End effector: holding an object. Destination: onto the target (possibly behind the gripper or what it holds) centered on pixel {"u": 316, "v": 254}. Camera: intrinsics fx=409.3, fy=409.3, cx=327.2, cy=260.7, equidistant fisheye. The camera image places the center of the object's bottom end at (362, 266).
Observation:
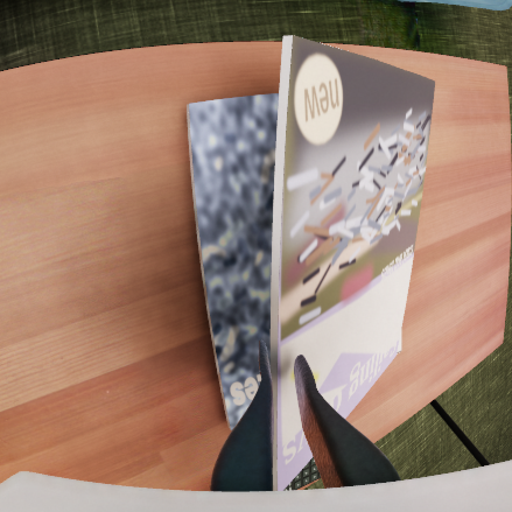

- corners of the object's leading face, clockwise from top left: (280, 35), (430, 79), (391, 354), (272, 492)
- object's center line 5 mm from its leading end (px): (369, 268)
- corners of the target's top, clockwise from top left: (172, 90), (394, 87), (401, 350), (233, 436)
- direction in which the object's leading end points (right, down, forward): [-0.86, -0.25, 0.44]
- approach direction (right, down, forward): [-0.62, -0.20, 0.76]
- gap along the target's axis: 76.3 mm
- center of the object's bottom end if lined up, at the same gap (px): (381, 275)
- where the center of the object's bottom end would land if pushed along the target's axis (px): (297, 246)

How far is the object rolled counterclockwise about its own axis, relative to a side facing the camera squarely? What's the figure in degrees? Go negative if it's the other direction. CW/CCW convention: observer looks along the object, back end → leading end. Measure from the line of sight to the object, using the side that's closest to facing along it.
25

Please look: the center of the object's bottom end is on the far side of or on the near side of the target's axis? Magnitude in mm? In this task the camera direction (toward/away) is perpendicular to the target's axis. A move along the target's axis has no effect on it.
near side, 20.6 mm

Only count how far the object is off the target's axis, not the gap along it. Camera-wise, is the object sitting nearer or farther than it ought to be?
nearer

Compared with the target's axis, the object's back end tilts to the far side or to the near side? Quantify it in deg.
far side, 23°

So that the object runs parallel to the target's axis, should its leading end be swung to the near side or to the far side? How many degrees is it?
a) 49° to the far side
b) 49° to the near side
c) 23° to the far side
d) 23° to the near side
c

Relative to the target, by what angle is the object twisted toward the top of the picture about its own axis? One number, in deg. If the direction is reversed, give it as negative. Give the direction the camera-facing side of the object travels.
2

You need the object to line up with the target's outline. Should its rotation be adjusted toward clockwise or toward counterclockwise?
It should be adjusted toward counterclockwise.
